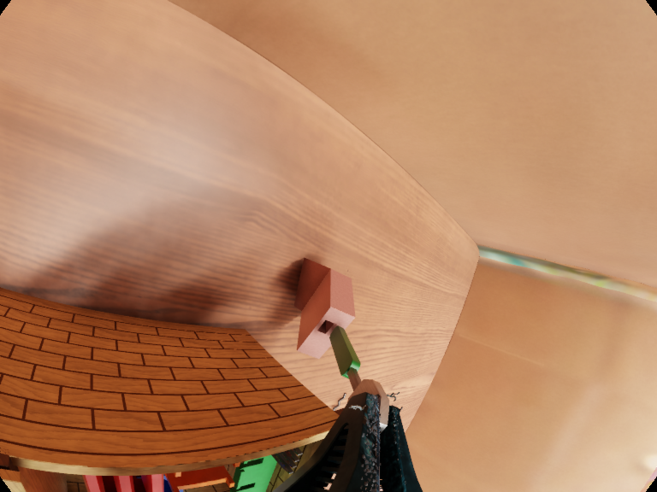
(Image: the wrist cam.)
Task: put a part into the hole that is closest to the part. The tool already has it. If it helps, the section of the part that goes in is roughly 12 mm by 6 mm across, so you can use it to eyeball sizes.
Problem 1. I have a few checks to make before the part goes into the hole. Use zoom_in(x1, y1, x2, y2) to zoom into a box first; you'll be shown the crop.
zoom_in(290, 290, 390, 390)
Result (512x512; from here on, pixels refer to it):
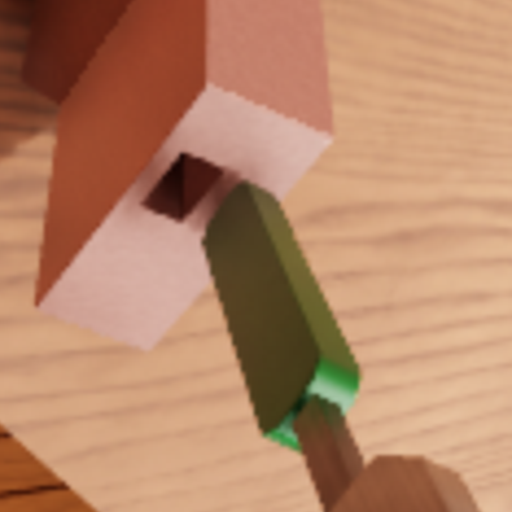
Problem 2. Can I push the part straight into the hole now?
Not yet. Tilt the part's rear end 7.1 deg left and 23.8 deg away from the camera, pivoting on its leading end. Twist it 4.8 deg counterclockwise, as seen from its rear end. Shift the part 8 mm left and 3 mm toward the camera. Then guide it straight in.
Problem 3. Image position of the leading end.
(236, 214)
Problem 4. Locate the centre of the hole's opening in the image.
(182, 188)
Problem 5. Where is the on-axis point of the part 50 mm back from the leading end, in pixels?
(296, 366)
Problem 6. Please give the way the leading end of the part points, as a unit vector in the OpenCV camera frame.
[-0.11, -0.06, 0.99]
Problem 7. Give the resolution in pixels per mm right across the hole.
6.7
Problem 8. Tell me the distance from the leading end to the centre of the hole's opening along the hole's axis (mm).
2 mm
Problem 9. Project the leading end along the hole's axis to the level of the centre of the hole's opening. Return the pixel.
(236, 202)
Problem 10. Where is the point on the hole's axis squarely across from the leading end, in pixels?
(181, 199)
